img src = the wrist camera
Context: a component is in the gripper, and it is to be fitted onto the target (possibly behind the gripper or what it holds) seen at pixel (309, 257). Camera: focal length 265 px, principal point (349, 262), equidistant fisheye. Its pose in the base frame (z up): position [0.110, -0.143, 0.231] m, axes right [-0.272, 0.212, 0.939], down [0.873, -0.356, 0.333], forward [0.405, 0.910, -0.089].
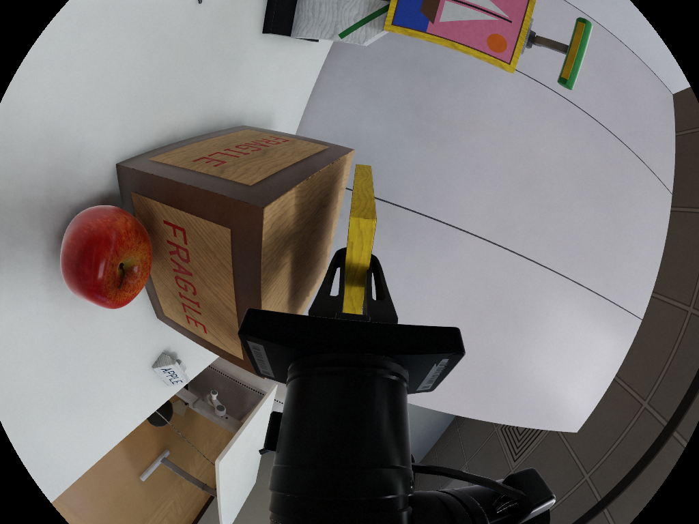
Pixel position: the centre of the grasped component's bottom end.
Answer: (345, 268)

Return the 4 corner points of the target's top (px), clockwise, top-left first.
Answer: (265, 208), (355, 149), (325, 274), (265, 380)

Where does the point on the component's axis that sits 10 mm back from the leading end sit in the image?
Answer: (355, 269)

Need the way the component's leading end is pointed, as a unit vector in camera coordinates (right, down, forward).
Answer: [-0.99, -0.10, -0.01]

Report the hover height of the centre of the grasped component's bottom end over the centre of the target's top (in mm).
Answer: 40.9

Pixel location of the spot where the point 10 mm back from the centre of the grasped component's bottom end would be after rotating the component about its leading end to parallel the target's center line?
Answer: (354, 271)

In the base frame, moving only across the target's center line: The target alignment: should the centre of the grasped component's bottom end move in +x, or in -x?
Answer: +x

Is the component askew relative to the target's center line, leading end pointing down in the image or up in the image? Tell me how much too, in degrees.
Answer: 14.0° down

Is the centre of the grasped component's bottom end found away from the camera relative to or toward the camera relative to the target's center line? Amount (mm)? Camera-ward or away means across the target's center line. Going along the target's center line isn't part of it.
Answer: Unclear from this view: probably between 27.0 mm toward and 8.0 mm toward. I'd look again from closer, or from another side.

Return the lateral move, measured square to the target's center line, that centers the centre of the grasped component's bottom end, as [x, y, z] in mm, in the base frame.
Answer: [10.6, 17.1, 0.0]

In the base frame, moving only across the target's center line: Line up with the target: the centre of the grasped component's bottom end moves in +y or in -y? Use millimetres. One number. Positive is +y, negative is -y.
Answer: 17.1

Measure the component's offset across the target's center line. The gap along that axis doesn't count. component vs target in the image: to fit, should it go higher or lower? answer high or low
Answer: low

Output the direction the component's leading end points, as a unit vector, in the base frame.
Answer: [0.18, -0.18, -0.97]

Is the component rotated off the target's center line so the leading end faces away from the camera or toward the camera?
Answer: Toward
